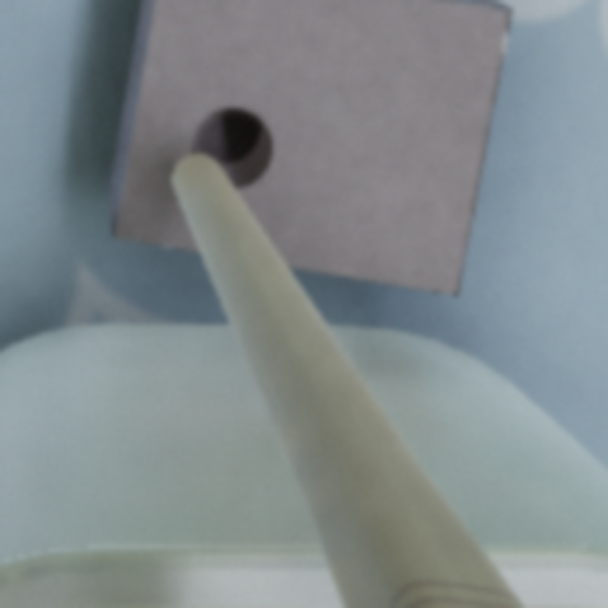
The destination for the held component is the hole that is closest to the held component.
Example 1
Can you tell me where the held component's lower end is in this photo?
(197,178)
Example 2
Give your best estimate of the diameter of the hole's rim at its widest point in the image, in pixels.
81 px
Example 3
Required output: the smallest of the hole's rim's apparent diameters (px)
80 px
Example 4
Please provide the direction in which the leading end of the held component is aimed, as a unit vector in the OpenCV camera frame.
[-0.18, -0.17, 0.97]
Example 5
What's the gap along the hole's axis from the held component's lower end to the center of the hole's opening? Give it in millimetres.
Unclear when looking along the axis: probably 0 to 19 mm. A side view would settle it.
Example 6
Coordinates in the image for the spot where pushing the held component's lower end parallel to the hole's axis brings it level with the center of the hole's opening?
(193,164)
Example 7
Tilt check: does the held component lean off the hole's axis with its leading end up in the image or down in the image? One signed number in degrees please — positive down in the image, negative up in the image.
0
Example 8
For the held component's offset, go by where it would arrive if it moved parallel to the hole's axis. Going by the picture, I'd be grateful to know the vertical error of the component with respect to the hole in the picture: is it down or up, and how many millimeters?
Down, 1.3 mm
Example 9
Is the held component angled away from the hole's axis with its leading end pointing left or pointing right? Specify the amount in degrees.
left, 2°
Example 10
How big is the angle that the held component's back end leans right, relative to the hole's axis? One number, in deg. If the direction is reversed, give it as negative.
2
